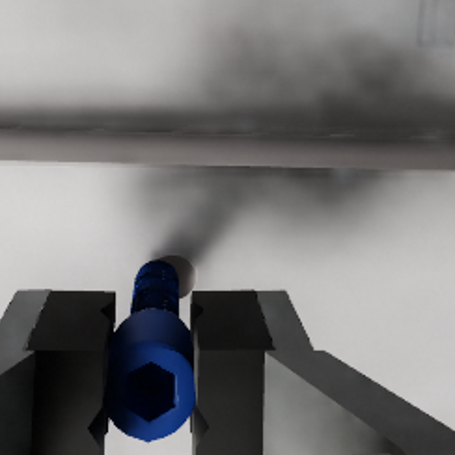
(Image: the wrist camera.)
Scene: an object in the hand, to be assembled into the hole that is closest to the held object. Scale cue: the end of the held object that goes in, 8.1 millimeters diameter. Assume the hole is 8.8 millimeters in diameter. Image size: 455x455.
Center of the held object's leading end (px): [156, 280]
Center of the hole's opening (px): [172, 278]
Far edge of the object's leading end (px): [155, 303]
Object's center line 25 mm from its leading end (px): [150, 374]
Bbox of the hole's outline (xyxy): [148, 256, 196, 300]
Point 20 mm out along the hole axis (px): [170, 371]
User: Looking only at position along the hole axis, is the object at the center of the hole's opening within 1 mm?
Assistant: Yes
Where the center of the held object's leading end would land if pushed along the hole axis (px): [157, 277]
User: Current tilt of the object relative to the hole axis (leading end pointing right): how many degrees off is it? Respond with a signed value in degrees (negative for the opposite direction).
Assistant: 0
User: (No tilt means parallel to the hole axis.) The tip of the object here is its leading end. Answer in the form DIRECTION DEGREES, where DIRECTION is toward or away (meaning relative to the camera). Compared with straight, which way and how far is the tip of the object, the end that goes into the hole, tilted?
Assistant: away 11
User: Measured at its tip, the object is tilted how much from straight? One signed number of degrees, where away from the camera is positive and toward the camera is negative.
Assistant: +11°
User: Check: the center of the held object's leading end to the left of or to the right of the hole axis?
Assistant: Left
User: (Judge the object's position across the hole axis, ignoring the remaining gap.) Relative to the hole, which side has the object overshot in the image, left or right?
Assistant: Left
